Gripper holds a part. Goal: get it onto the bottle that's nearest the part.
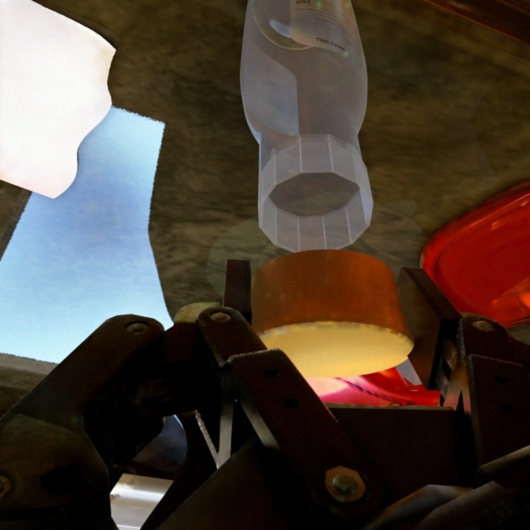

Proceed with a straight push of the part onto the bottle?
Not yet. Tilt the part's back end 2° right and 15° closer to the camera, pivoting on its leading end. Move the part 3.5 mm closer to the camera. Then slide it straight on.

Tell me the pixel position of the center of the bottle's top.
[315, 214]

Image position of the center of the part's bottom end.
[322, 283]

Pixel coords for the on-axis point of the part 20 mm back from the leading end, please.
[324, 343]

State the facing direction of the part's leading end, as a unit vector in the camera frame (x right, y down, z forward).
[0.01, -0.88, 0.47]

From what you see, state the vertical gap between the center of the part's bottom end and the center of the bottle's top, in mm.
29.4 mm

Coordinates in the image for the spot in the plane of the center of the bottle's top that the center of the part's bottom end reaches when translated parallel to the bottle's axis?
[317, 221]

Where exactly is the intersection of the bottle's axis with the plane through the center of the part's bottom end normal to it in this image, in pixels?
[320, 276]
